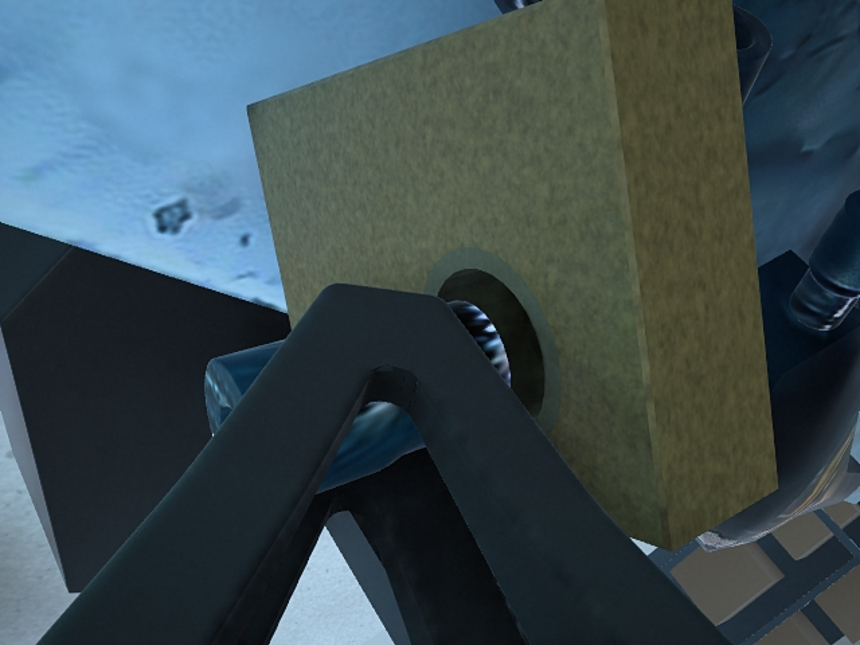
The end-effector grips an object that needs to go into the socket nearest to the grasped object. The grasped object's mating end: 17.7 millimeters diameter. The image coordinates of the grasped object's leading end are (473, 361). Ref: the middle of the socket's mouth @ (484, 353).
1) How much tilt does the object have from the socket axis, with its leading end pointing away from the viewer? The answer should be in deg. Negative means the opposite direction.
-3
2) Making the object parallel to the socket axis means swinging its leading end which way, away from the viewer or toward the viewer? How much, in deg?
away, 3 degrees
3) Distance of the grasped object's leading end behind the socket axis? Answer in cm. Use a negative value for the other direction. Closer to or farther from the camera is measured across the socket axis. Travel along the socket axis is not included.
0.0
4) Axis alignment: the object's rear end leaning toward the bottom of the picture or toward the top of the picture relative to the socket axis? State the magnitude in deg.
up, 1 degree
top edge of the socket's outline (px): (455, 271)
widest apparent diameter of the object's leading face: 126 px
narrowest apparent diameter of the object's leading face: 66 px
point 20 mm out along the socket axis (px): (353, 399)
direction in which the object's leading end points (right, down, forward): [0.84, -0.23, 0.49]
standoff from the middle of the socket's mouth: 0.2 cm
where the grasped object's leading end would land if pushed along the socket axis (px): (484, 357)
